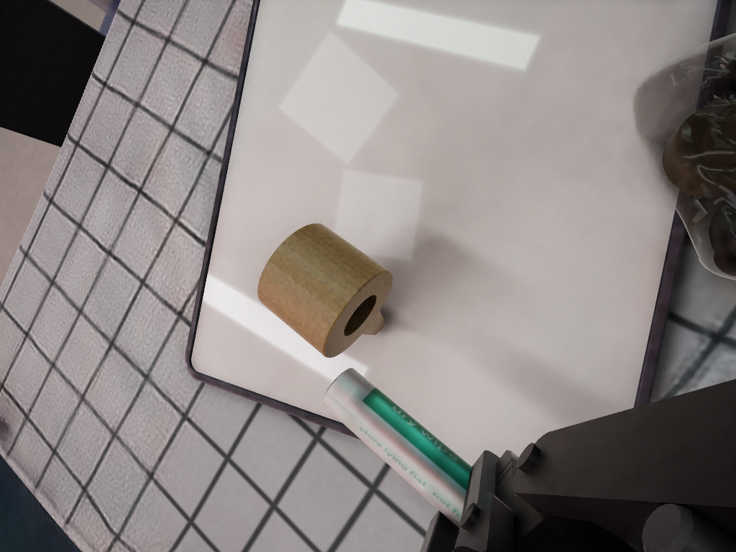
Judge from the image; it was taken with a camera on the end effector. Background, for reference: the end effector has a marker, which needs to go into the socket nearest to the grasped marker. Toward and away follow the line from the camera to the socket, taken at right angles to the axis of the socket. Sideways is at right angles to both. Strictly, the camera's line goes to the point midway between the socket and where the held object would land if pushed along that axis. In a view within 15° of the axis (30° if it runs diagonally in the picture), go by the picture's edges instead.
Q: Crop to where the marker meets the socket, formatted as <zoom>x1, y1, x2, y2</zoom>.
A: <zoom>140, 220, 440, 520</zoom>
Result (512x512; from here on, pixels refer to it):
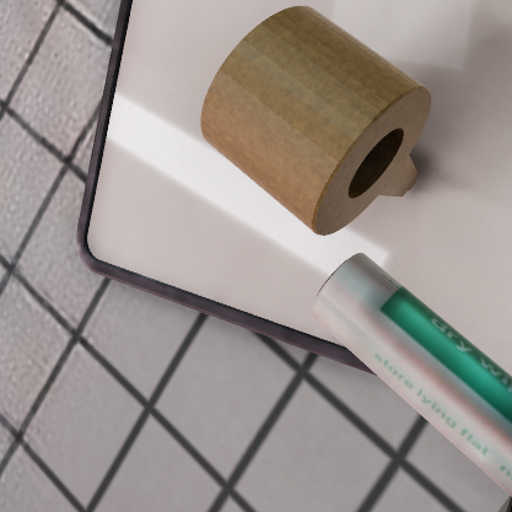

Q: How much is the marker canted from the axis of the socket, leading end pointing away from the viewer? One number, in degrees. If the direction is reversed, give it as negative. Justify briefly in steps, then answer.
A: If it were straight, the marker would be seen about 77° from end-on
It's seen about 78° from end-on
Its tail end leans 78 - 77 = 1° away from the viewer, so its leading end points toward the viewer
=> -1

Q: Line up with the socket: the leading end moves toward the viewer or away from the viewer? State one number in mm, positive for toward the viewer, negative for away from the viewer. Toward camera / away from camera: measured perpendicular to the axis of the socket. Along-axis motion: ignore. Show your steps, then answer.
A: Leading end at (334, 280), socket at (376, 163)
Gap along the axis ≈ 11.7 mm
Pushed straight in, it lands at (290, 242)
Its miss has a component of 18.1 px toward the viewer
Scale that way ≈ 1.38 px/mm
Offset = 18.1 / 1.38 = 13.1 mm
=> -13.1
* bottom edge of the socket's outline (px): (349, 197)
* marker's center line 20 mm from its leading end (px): (416, 351)
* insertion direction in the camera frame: [-0.77, -0.55, 0.32]
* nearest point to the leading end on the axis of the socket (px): (418, 195)
